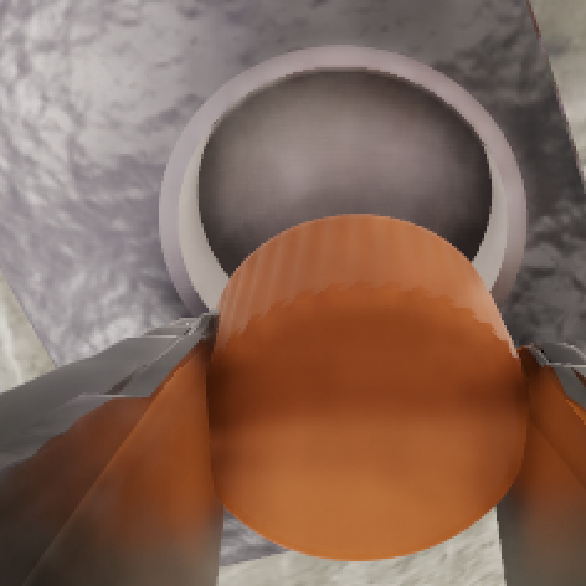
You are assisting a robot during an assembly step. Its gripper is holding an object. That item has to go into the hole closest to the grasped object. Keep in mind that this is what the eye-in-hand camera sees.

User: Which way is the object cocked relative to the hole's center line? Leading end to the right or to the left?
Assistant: Left

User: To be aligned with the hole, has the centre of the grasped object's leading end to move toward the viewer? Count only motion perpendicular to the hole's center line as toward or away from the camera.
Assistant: Yes

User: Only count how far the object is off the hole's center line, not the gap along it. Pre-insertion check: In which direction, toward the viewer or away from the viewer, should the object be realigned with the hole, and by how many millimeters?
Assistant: Toward the viewer, 12 mm

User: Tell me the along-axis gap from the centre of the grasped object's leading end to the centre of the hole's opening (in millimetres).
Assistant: 2 mm

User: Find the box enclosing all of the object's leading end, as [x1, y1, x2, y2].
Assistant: [211, 214, 498, 465]

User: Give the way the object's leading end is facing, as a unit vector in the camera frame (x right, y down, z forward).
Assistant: [-0.10, -0.29, 0.95]

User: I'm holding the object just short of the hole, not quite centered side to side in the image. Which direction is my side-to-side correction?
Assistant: Leftward.

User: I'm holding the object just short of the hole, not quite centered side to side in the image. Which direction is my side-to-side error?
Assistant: Rightward.

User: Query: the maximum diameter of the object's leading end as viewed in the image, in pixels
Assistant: 288 px

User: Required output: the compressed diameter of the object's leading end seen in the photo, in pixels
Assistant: 251 px

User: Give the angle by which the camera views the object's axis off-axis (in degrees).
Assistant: 29°

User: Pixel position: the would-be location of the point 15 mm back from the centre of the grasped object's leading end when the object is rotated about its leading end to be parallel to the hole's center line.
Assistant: (355, 445)

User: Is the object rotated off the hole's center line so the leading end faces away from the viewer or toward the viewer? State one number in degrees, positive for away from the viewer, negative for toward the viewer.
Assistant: 1

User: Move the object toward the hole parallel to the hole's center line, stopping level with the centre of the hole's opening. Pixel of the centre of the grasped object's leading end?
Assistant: (355, 341)

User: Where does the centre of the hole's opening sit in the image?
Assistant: (342, 232)

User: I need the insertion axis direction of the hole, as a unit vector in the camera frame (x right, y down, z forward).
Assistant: [-0.04, -0.30, 0.95]

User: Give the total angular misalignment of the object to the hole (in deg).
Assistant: 3°
